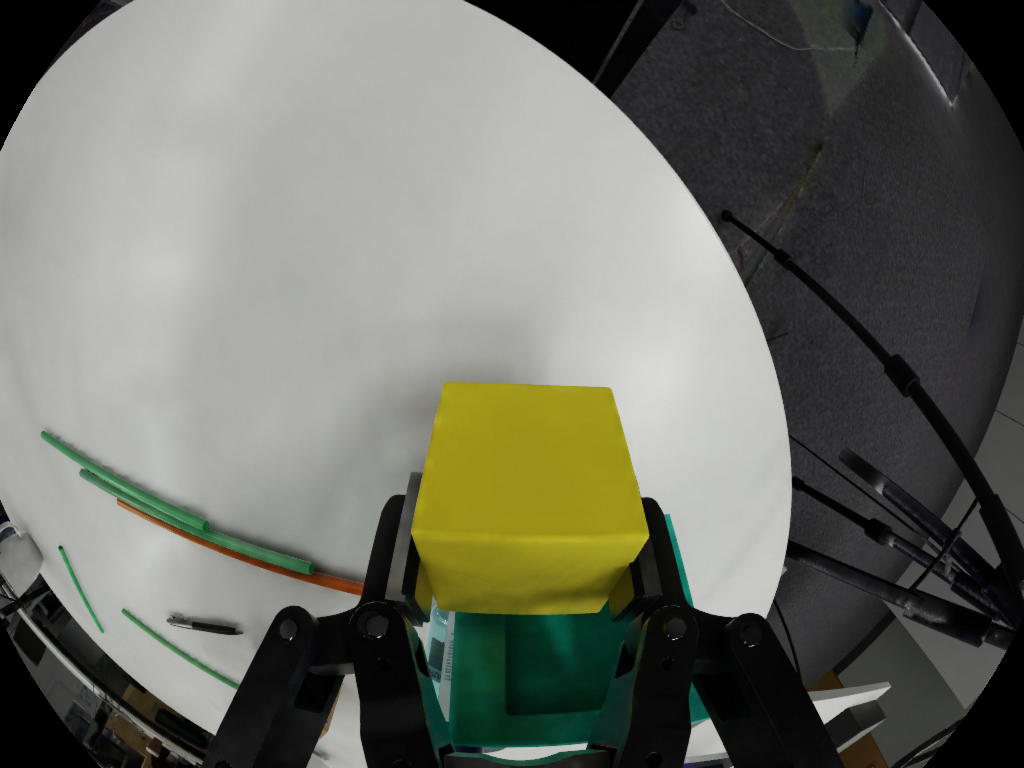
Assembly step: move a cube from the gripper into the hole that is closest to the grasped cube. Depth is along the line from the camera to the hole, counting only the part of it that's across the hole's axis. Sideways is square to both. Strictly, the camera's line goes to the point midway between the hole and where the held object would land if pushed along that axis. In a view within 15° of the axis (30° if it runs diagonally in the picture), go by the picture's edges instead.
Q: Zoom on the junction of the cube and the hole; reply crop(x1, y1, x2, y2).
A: crop(330, 368, 730, 768)
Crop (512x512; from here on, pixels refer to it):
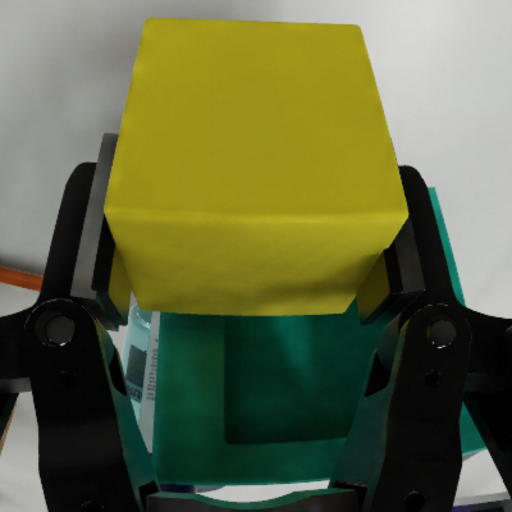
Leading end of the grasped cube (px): (243, 227)
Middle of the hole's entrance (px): (323, 345)
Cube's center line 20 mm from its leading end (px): (247, 187)
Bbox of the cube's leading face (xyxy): [138, 148, 345, 314]
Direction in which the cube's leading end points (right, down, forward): [-0.03, 0.79, 0.62]
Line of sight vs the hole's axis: 18 degrees
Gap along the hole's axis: 10.5 mm
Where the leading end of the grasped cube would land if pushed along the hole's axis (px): (241, 243)
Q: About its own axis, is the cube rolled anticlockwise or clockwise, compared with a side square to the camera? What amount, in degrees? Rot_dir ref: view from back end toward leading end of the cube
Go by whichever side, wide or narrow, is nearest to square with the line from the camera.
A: 5 degrees anticlockwise
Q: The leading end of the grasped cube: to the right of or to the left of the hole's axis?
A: Left
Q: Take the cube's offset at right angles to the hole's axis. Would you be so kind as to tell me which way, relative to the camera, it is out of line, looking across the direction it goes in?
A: Away from the camera
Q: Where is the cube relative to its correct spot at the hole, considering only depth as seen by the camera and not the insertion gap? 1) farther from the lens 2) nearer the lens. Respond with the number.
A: 1
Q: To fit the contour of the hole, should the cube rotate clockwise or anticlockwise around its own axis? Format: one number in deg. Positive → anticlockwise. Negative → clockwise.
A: 1
